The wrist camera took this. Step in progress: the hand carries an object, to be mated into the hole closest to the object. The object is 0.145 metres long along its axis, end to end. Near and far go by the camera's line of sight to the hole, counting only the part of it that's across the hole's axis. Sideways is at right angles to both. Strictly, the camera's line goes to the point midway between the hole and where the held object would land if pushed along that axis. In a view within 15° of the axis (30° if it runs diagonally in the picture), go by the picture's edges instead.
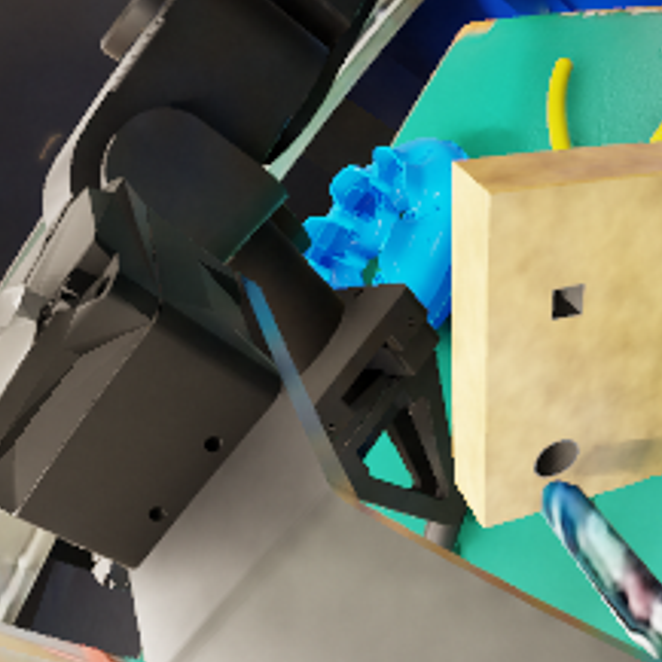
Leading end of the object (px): [551, 488]
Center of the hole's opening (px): [556, 458]
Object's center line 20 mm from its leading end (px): [588, 535]
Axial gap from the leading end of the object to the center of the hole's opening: 10.7 mm
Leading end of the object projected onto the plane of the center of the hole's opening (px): [533, 464]
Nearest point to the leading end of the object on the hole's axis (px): [574, 482]
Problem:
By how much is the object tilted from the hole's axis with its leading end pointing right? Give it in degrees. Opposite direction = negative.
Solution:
-1
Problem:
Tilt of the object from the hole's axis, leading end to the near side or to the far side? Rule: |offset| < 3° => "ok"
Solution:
ok
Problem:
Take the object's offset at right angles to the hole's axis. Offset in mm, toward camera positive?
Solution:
3.7 mm
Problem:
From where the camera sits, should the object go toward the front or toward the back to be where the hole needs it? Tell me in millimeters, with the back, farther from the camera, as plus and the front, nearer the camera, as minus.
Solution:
+3.7 mm
